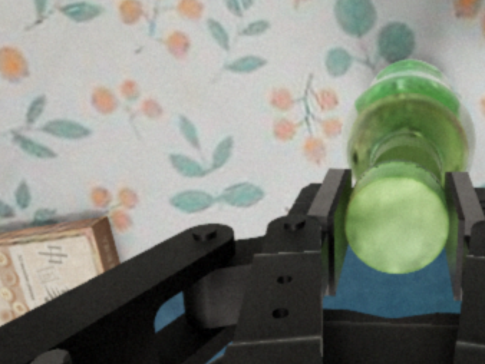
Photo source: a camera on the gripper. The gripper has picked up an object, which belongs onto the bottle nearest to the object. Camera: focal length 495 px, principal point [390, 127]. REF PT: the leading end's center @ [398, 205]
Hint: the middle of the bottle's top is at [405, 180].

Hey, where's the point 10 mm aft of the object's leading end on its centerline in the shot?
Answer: [397, 217]
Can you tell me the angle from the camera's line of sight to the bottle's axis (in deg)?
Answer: 18
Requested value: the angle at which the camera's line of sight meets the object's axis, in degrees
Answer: 21
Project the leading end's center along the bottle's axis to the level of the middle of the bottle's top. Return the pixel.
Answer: [400, 186]
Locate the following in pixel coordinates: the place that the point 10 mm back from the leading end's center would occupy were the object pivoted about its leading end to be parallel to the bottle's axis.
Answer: [396, 217]
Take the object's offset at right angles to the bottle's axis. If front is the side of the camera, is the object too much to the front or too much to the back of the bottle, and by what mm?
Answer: Too much to the back, 2.3 mm.
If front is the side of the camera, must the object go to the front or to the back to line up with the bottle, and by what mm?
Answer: To the front, 2.3 mm.
